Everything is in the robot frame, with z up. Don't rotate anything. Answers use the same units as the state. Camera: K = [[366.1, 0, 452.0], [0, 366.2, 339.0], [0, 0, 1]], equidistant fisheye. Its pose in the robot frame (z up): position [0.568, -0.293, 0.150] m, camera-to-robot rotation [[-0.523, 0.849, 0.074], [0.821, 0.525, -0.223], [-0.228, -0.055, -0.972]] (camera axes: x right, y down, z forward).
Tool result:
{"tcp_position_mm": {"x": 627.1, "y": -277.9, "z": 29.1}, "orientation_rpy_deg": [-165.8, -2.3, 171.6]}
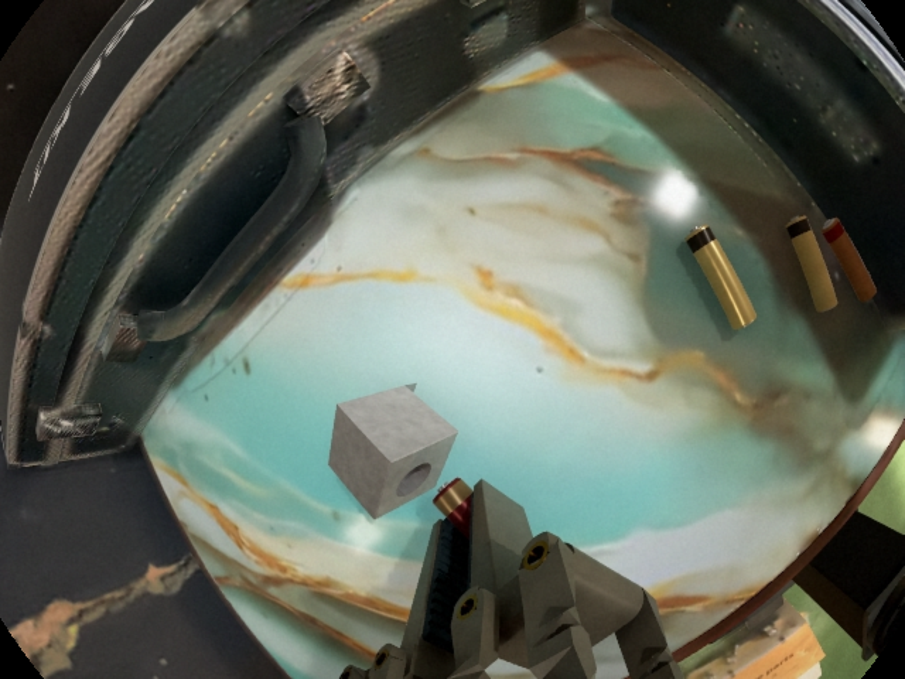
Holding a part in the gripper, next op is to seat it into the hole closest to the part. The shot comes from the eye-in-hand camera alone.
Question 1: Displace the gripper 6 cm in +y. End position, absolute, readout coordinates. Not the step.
{"x": 627.1, "y": -217.9, "z": 29.1}
